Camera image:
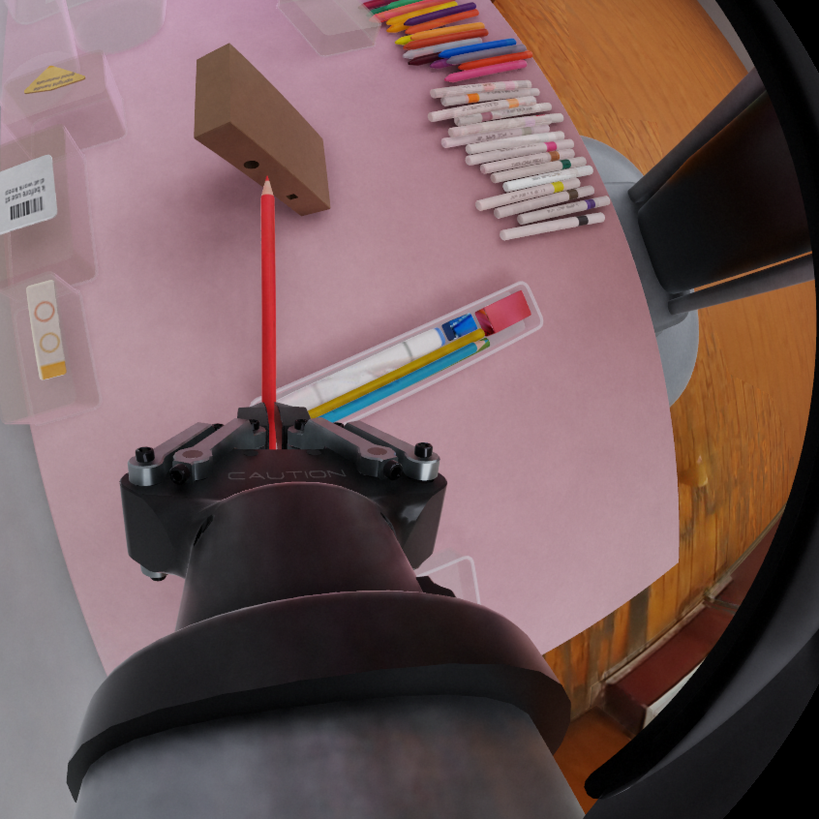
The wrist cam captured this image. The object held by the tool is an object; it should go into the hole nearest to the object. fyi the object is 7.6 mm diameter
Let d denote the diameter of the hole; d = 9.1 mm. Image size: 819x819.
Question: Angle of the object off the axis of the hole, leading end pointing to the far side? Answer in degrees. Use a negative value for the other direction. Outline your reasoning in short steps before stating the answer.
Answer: If it were straight, the object would be seen about 59° from end-on
It's seen about 63° from end-on
Its rear end leans 63 - 59 = 4° to the far side, so its leading end points to the near side
=> -4
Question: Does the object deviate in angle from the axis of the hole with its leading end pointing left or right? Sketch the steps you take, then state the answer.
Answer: Leading end at (267, 176)
50 mm back along its center line: (268, 259)
If it were straight, that would be at (271, 257)
The difference has a component of 2.8 px left
At about 1.9 px/mm, that's 2.8 / 1.9 = 1.5 mm
Its rear end leans asin(1.5 / 50) = 2° that way, so its leading end points right
=> Right
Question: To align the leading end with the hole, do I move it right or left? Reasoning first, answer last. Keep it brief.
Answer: Leading end at (267, 176), hole at (251, 164)
Gap along the axis ≈ 9.7 mm
Pushed straight in, it lands at (266, 161)
Its miss has a component of 15.1 px right
Scale that way ≈ 1.76 px/mm
Offset = 15.1 / 1.76 = 8.6 mm
=> Left
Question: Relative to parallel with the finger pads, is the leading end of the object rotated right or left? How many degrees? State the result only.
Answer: 0°
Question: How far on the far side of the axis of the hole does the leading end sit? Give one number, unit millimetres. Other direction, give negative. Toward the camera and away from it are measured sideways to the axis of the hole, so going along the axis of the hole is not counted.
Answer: -2.5
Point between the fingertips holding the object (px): (268, 406)
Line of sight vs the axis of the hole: 58°
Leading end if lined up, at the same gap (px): (251, 178)
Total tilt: 4°
